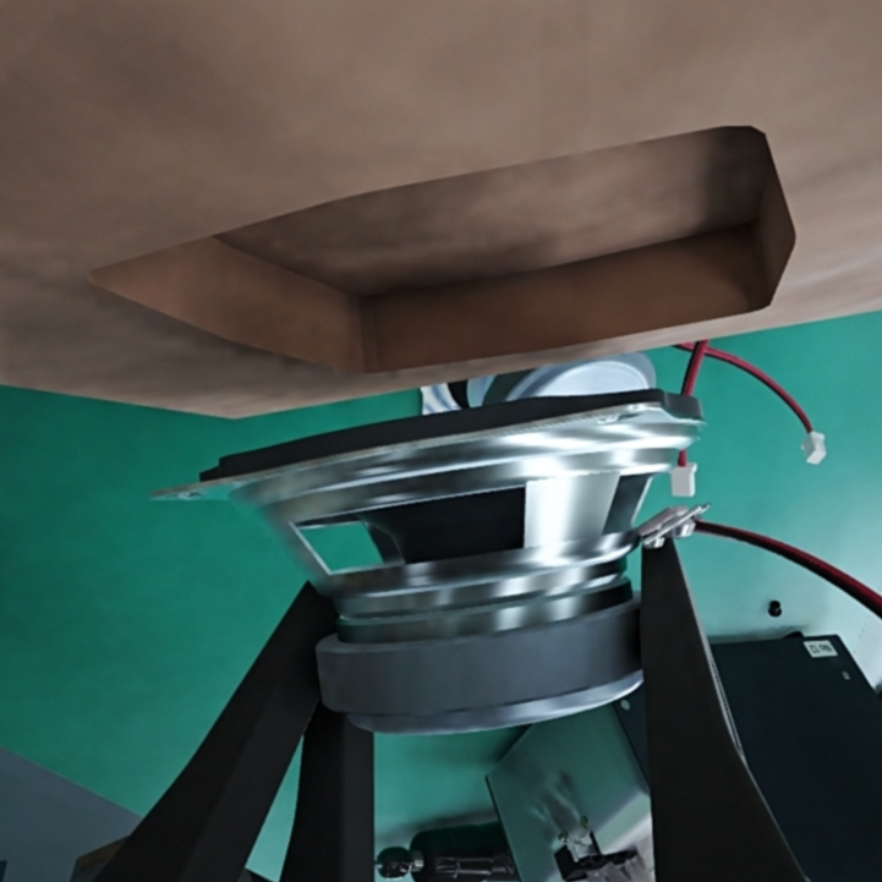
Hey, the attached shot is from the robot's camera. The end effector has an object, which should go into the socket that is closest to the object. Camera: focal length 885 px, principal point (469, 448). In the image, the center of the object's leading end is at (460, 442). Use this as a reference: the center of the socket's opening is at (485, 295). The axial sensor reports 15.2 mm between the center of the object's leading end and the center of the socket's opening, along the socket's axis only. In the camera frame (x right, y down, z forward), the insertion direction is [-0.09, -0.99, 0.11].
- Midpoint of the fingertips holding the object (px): (491, 572)
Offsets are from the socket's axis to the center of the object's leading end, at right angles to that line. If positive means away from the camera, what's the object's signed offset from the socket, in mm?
+19.6 mm
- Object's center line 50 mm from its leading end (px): (512, 805)
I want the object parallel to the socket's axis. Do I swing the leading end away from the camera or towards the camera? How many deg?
Away, 0.7°
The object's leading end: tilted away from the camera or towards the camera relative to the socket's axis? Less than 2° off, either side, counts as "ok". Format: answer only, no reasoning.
ok
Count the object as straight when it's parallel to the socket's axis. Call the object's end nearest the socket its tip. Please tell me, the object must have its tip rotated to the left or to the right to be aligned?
To the right.
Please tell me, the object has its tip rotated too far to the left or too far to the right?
Too far to the left.
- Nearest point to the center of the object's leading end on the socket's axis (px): (497, 419)
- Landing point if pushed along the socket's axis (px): (451, 337)
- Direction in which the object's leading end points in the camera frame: [-0.14, -0.99, 0.10]
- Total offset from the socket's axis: 20.3 mm
